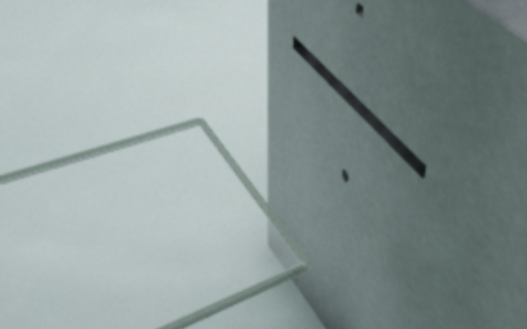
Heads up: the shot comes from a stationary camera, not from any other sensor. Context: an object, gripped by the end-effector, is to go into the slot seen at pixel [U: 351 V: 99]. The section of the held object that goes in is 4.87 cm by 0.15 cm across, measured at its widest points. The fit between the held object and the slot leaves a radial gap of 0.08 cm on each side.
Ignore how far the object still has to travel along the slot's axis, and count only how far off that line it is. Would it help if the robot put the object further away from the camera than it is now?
No

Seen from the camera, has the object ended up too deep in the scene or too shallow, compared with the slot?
Too deep

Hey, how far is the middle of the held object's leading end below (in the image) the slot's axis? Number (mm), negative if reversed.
10.7

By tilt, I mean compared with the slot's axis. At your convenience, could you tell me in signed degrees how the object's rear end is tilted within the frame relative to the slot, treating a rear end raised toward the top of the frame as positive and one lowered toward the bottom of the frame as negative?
-3.8°

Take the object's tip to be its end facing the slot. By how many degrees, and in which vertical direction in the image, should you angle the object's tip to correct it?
3.8° down

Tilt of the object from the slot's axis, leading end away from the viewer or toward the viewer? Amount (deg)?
3.0° toward

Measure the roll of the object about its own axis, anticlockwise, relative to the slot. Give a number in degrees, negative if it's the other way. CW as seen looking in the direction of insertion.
0.9
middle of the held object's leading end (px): (251, 184)
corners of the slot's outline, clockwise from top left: (293, 35), (426, 166), (424, 179), (292, 47)
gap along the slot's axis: 20.5 mm
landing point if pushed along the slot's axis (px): (346, 156)
